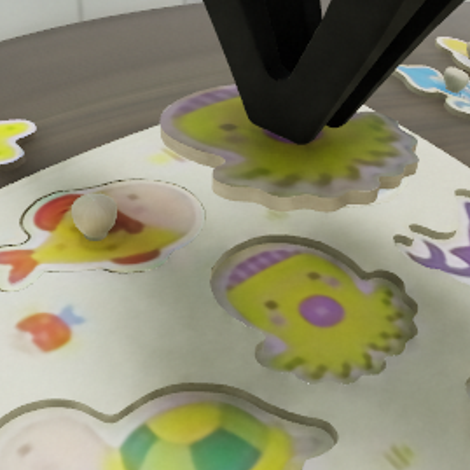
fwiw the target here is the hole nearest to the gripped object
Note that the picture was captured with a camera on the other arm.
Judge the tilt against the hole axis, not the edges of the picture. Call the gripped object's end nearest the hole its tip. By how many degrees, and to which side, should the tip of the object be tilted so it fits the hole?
4° to the left
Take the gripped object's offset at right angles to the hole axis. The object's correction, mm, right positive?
15.9 mm
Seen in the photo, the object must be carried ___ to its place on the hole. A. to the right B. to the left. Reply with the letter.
A
